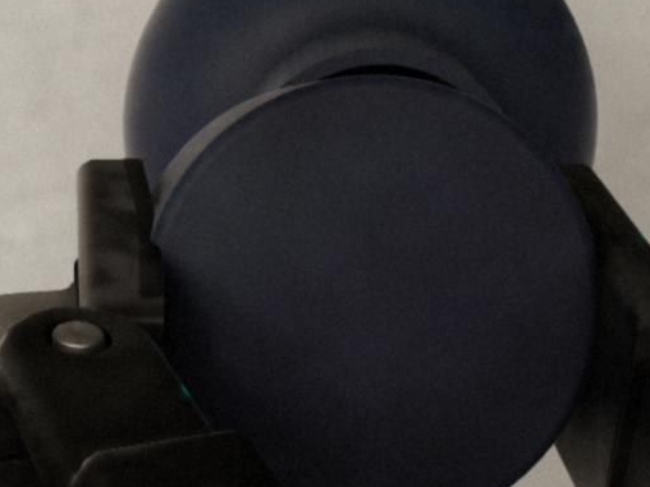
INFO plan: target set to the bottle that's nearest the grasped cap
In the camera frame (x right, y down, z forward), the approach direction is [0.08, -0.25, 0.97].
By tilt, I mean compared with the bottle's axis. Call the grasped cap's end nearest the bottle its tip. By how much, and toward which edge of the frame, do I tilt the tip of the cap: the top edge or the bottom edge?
9.6° toward the top edge

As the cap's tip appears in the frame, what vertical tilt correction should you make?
Tip tilted up

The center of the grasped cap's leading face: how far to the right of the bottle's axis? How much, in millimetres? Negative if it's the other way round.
-7.6

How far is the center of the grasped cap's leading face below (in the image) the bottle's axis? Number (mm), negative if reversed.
2.9

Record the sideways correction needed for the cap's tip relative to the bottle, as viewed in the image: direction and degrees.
Right, 6.1°

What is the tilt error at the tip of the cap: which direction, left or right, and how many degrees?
Left, 6.1°

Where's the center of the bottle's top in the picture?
[378, 192]

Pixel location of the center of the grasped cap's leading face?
[327, 279]

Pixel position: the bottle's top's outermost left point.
[231, 190]

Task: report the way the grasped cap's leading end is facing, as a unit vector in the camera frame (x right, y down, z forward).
[-0.03, -0.08, 1.00]

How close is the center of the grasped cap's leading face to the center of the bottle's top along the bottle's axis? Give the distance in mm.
Hard to tell from nearly end-on: roughly 29 to 51 mm. A side view would settle it.

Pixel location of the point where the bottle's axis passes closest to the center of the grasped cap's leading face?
[399, 255]

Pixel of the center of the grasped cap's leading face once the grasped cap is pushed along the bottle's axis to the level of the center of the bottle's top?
[316, 214]
